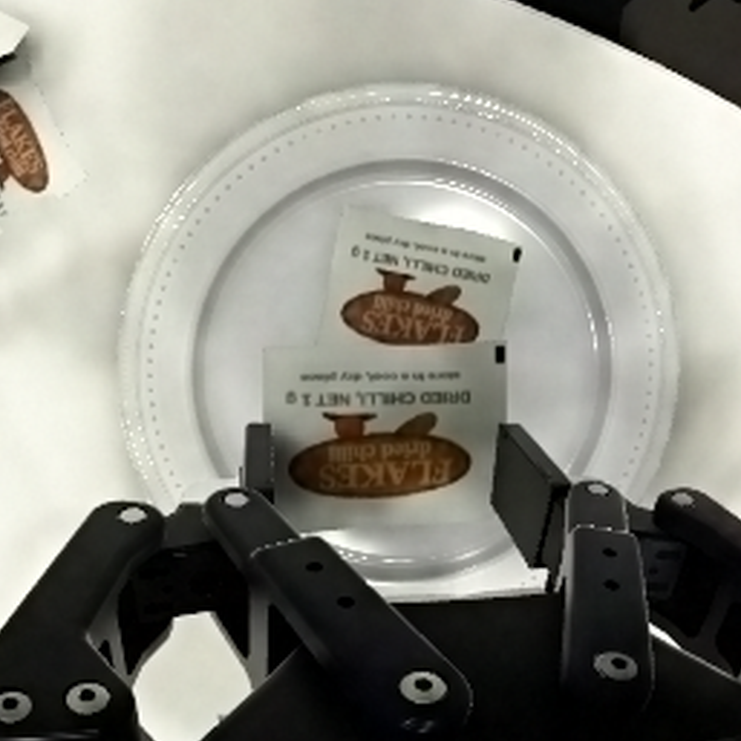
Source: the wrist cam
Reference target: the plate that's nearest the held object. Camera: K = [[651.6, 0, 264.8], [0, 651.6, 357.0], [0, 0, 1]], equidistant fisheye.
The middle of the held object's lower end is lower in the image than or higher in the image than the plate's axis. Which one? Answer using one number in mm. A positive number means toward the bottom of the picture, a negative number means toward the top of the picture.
8
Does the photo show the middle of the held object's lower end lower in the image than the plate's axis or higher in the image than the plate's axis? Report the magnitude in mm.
Lower, 8 mm
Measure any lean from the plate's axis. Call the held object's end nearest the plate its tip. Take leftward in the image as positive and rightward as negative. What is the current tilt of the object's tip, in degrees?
7°
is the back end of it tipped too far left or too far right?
right
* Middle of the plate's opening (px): [410, 383]
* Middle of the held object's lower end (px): [386, 437]
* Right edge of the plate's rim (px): [663, 385]
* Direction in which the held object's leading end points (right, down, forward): [-0.01, -0.05, 1.00]
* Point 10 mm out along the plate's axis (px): [413, 388]
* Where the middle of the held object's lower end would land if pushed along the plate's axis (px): [377, 406]
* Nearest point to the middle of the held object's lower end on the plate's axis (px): [426, 408]
